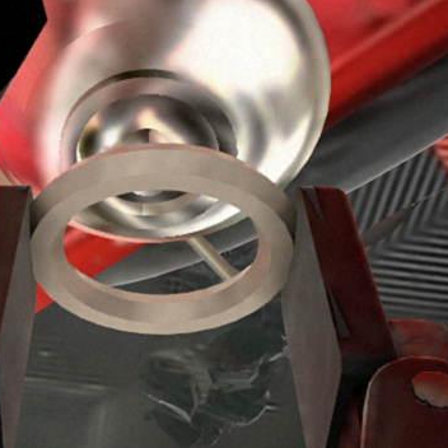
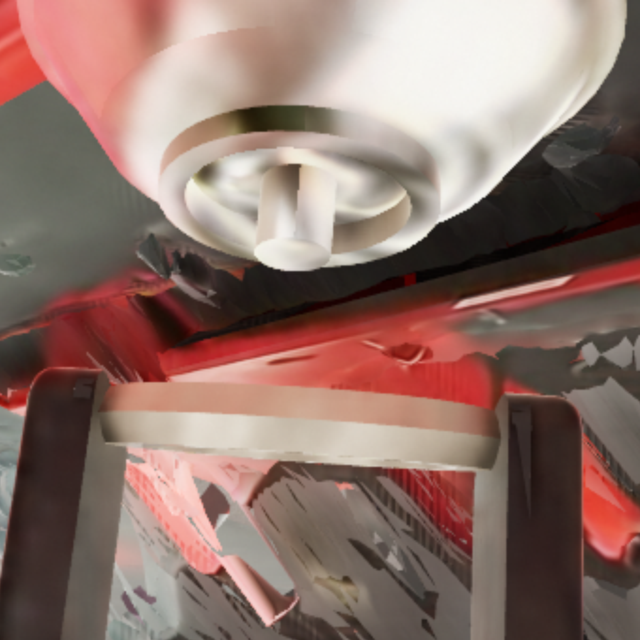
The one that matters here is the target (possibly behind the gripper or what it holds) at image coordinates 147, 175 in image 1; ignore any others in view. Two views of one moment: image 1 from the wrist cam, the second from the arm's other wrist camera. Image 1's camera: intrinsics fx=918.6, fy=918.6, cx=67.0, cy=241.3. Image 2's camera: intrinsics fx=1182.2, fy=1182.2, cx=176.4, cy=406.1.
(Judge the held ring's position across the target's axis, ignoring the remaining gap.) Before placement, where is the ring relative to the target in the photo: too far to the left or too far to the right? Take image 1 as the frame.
It's too far to the right.
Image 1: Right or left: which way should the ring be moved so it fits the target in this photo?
left
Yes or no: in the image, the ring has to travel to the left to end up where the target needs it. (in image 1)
Yes
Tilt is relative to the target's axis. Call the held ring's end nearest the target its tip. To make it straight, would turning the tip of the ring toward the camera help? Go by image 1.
No
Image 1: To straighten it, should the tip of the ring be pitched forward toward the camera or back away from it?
The tip should be pitched back away from the camera.
